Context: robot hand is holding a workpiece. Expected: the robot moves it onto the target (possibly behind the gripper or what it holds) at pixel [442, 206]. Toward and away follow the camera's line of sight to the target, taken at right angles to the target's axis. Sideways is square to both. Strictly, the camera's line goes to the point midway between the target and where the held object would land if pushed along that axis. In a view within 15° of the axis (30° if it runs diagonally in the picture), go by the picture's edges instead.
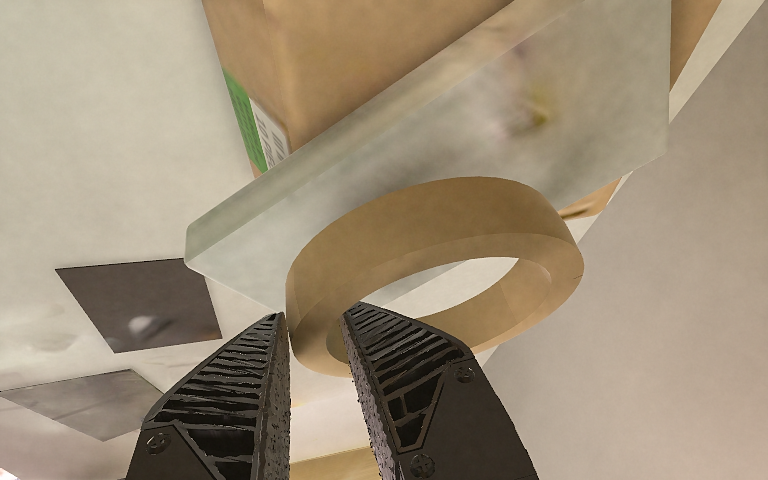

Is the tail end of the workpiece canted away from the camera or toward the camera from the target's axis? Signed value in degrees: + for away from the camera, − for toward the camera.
+5
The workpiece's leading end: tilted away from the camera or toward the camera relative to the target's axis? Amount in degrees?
5° toward
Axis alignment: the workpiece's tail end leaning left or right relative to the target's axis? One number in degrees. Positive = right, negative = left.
-3
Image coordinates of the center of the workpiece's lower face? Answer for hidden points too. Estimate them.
(423, 272)
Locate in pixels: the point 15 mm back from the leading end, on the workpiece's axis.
(435, 309)
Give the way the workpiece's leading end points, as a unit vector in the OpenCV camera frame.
[-0.23, -0.80, 0.56]
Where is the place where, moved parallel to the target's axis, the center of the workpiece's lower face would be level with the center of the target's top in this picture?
(403, 221)
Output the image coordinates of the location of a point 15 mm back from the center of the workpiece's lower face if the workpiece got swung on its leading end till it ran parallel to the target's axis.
(436, 307)
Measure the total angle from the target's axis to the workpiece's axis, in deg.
6
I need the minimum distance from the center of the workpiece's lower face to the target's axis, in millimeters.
16.7
